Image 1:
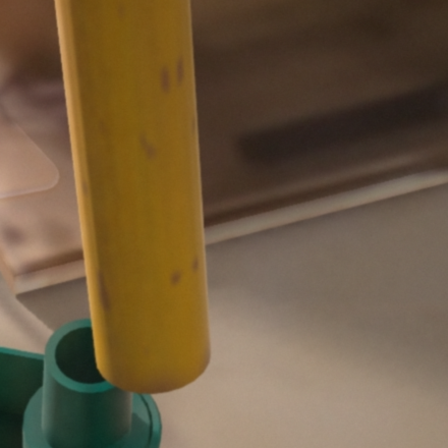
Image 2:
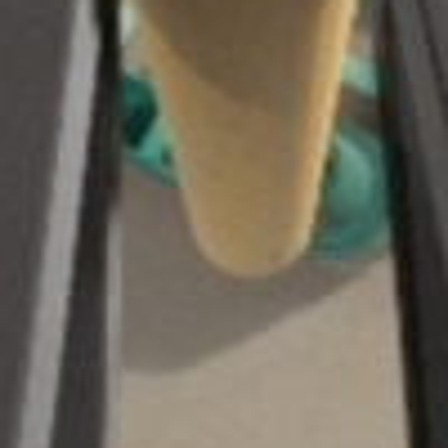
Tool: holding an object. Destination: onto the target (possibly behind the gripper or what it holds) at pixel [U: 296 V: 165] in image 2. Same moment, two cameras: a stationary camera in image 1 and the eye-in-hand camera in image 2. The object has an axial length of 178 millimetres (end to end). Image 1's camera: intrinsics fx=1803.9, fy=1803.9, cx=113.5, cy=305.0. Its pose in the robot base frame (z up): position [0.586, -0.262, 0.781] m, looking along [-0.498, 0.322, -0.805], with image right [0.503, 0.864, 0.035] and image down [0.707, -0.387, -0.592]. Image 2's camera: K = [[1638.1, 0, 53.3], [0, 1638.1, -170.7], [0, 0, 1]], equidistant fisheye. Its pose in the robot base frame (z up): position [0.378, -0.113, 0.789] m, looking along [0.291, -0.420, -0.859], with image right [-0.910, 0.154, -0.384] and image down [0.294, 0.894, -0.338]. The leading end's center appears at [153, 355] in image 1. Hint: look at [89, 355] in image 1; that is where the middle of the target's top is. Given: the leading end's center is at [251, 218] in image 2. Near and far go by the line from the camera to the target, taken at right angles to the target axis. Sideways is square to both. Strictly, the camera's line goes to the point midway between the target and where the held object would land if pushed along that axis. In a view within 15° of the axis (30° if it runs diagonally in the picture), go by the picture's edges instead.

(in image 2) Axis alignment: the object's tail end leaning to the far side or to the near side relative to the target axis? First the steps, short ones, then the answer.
Leading end at [251, 218]
50 mm back along its center line: [249, 160]
If it were straight, that would be at [150, 173]
The difference has a component of 76.7 px to the near side
At about 6.97 px/mm, that's 76.7 / 6.97 = 11.0 mm
Its tail end leans asin(11.0 / 50) = 13° that way, so its leading end points to the far side
So: Near side
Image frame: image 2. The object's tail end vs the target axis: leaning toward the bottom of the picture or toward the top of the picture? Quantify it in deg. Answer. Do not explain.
9° up
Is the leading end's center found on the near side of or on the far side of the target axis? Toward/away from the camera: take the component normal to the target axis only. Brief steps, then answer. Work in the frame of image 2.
Image 2: leading end at [251, 218], target at [296, 165]
Image 1: leading end at [153, 355], target at [89, 355]
Let g be the gap along the axis, d the offset away from image 2's camera, and s the offset downward in image 2
s ≈ 11.1 mm
In image 2 it looks 1.7 mm out along the axis: 0.29 g + 0.95 d - 0.07 s = 1.7
In image 1 it looks 0.5 mm out along the axis: 0.57 g - 0.81 d - 0.12 s = 0.5
Solving: g = 4.8 mm, d = 1.1 mm
So: Far side
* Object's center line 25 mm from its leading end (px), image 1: [143, 238]
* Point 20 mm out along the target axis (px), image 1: [92, 285]
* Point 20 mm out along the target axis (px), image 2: [264, 146]
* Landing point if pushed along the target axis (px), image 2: [259, 221]
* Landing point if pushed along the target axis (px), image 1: [151, 370]
